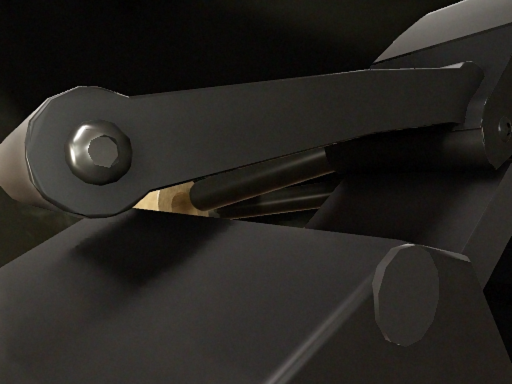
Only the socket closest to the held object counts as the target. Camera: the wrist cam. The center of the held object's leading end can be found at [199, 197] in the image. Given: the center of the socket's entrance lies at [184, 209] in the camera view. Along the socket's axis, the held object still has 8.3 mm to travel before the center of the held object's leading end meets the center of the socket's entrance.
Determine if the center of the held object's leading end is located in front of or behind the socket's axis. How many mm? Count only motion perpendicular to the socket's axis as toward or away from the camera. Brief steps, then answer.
Leading end at [199, 197], socket at [184, 209]
Gap along the axis ≈ 8.3 mm
Pushed straight in, it lands at [185, 201]
Its miss has a component of 2.5 px away from the viewer
Scale that way ≈ 1.57 px/mm
Offset = 2.5 / 1.57 = 1.6 mm
Answer: behind, 1.6 mm
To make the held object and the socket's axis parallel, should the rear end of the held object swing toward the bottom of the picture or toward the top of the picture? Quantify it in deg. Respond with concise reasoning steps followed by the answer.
Leading end at [199, 197]
50 mm back along its center line: [298, 163]
If it were straight, that would be at [300, 165]
The difference has a component of 2.4 px toward the top of the picture
At about 2.77 px/mm, that's 2.4 / 2.77 = 0.9 mm
Its rear end leans asin(0.9 / 50) = 1° that way, so its leading end points toward the bottom of the picture
Answer: down, 1 deg
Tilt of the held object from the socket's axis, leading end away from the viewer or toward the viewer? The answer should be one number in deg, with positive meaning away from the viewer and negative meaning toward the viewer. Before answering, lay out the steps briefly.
Leading end at [199, 197]
50 mm back along its center line: [298, 163]
If it were straight, that would be at [300, 165]
The difference has a component of 1.4 px toward the viewer
At about 1.23 px/mm, that's 1.4 / 1.23 = 1.1 mm
Its rear end leans asin(1.1 / 50) = 1° that way, so its leading end points away from the viewer
Answer: 1
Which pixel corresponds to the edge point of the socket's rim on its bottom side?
[190, 227]
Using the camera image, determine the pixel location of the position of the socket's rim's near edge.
[172, 213]
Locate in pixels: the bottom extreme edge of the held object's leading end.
[203, 212]
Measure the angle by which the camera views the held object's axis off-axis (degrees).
49 deg
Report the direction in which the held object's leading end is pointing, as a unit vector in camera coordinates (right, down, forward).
[-0.79, 0.25, 0.56]
